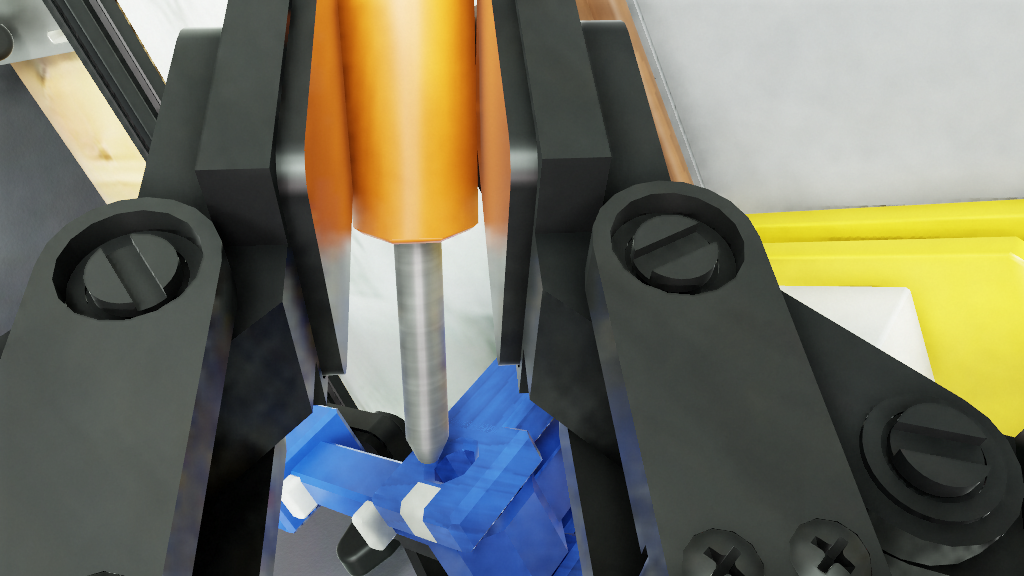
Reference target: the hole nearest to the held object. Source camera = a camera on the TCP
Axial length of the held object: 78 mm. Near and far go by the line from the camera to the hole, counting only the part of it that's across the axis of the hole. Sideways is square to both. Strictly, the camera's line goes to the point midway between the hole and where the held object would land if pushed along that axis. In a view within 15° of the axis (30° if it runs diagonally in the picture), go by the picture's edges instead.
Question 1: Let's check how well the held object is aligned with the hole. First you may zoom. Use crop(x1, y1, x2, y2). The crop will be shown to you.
crop(230, 210, 570, 550)
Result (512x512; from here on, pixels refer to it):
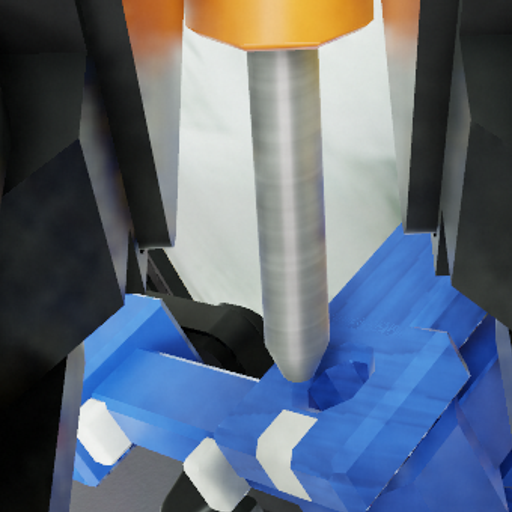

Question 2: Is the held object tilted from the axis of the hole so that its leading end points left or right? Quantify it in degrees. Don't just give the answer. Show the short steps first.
Leading end at (299, 375)
30 mm back along its center line: (284, 80)
If it were straight, that would be at (139, 118)
The difference has a component of 142.4 px right
At about 12.02 px/mm, that's 142.4 / 12.02 = 11.8 mm
Its tail end leans asin(11.8 / 30) = 23° that way, so its leading end points left
Answer: left, 23 degrees

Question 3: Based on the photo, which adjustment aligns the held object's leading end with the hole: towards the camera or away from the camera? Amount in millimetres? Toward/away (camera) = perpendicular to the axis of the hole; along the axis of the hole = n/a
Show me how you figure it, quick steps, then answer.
Leading end at (299, 375), hole at (332, 377)
Gap along the axis ≈ 3.6 mm
Pushed straight in, it lands at (316, 402)
Its miss has a component of 12.1 px towards the camera
Scale that way ≈ 5.93 px/mm
Offset = 12.1 / 5.93 = 2.0 mm
Answer: away, 2.0 mm

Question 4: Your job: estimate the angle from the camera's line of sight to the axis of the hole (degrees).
56 degrees

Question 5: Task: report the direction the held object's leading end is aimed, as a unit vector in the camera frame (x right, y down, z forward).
[0.00, 0.91, 0.42]
